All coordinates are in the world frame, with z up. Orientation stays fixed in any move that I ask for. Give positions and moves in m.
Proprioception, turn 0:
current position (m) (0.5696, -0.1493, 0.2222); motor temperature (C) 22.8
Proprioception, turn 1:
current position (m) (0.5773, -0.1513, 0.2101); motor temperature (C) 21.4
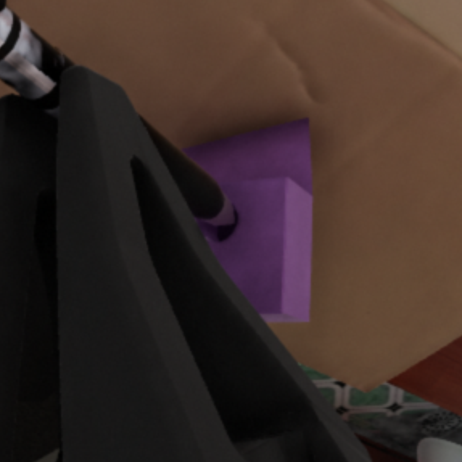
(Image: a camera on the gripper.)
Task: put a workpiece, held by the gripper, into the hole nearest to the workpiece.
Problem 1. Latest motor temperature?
21.4 C

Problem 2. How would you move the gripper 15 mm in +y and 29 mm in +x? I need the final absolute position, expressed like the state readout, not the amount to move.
(0.6063, -0.1363, 0.2101)

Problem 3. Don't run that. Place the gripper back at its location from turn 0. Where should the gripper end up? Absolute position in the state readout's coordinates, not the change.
(0.5696, -0.1493, 0.2222)
